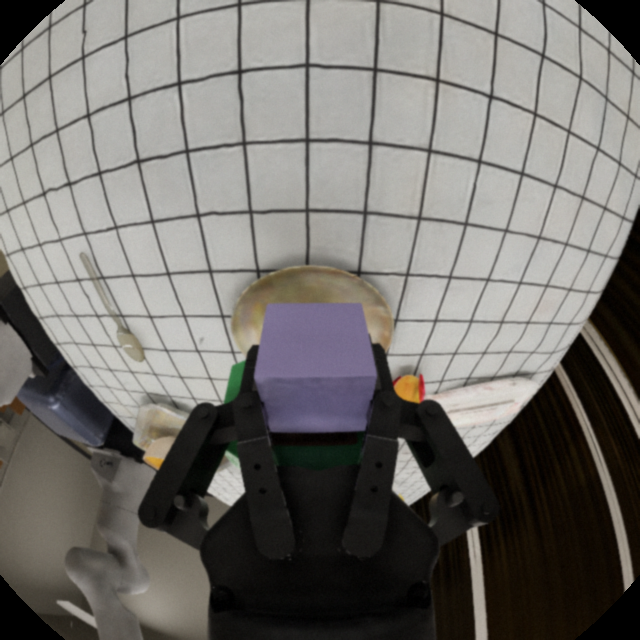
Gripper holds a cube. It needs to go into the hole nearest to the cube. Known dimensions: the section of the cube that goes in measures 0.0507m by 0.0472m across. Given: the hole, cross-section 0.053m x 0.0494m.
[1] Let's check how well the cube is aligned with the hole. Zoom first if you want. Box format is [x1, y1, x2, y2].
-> [190, 240, 430, 480]
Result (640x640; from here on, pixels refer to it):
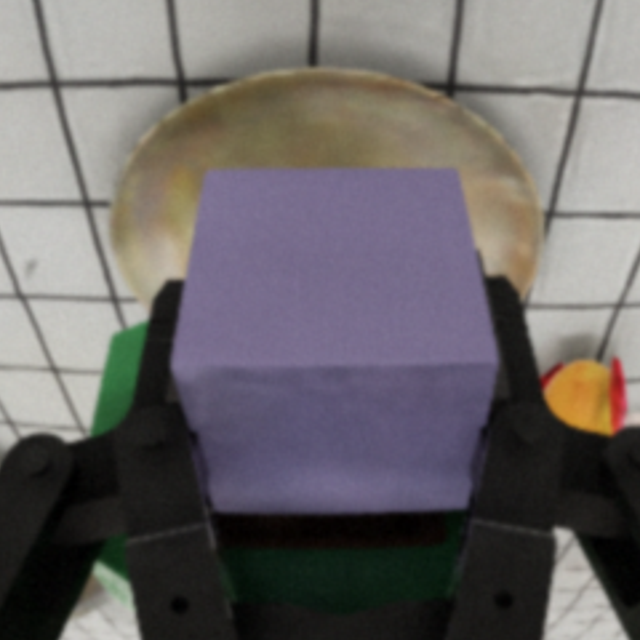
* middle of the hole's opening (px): [302, 433]
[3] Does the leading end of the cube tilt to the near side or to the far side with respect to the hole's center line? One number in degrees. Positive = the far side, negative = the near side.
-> -2
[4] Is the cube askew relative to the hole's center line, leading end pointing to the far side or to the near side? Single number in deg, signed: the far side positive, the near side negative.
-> -2
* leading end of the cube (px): [339, 419]
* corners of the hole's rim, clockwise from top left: [194, 343], [416, 342], [434, 535], [169, 534]
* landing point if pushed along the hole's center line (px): [339, 425]
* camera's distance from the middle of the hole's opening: 16.4 cm
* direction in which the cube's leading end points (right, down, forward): [-0.01, 0.76, 0.65]
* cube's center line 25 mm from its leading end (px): [339, 346]
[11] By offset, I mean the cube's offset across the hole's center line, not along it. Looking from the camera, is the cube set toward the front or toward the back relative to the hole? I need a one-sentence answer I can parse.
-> It is set toward the back.
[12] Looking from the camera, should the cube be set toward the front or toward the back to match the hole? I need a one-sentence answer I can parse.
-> It should be set toward the front.
